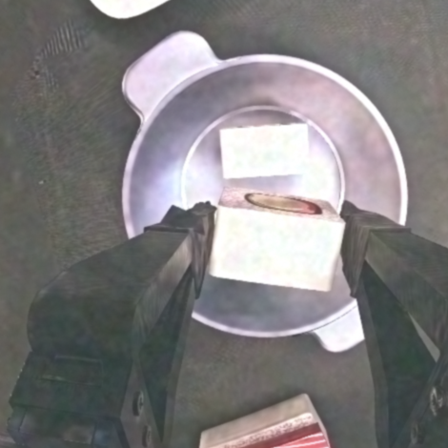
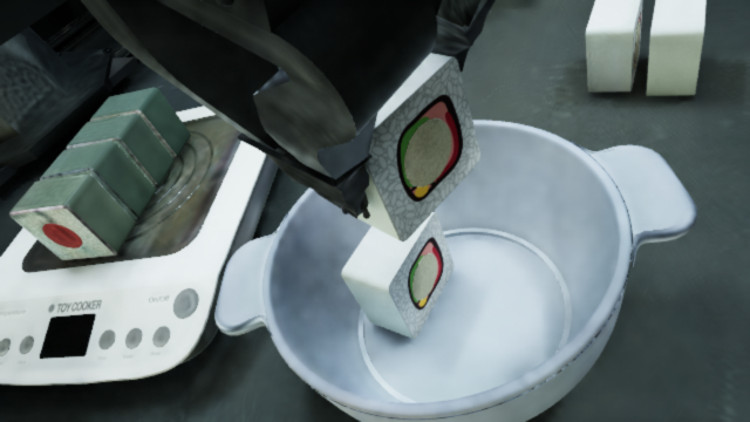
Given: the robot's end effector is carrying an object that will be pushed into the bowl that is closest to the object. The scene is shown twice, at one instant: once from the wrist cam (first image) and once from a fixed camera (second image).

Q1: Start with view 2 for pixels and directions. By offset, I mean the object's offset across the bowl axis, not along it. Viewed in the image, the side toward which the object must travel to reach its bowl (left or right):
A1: Left

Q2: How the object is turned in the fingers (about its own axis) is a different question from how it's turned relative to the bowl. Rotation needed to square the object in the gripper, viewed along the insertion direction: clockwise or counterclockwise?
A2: Counterclockwise

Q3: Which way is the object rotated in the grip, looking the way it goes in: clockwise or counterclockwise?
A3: clockwise

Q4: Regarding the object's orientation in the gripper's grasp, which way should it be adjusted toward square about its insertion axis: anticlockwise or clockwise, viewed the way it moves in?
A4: Anticlockwise

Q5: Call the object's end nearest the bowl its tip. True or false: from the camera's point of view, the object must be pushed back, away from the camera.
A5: True

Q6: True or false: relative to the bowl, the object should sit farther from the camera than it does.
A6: True
